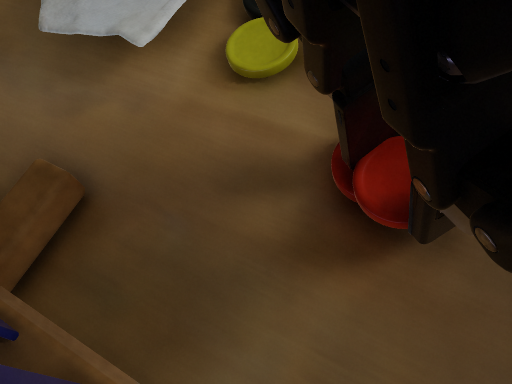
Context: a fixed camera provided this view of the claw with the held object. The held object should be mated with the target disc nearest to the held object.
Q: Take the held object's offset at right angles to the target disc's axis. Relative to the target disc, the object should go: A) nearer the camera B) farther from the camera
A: B

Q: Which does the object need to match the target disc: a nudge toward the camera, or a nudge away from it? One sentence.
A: It needs a nudge away from the camera.

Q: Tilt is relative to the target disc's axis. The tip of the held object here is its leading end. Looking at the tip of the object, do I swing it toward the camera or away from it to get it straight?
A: Toward

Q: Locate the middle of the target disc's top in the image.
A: (376, 159)

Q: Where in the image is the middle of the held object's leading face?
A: (403, 184)

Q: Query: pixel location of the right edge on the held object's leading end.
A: (455, 185)

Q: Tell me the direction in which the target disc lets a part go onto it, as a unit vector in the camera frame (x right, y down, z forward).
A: [0.22, 0.47, 0.85]

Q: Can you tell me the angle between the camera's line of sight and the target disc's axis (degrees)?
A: 32°

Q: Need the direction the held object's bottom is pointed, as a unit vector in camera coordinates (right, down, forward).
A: [0.26, 0.45, 0.86]

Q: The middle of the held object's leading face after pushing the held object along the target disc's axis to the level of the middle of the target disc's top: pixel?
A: (402, 189)

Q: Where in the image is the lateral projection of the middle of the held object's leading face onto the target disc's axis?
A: (376, 154)

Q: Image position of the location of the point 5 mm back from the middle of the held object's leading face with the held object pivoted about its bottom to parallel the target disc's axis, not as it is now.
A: (403, 177)
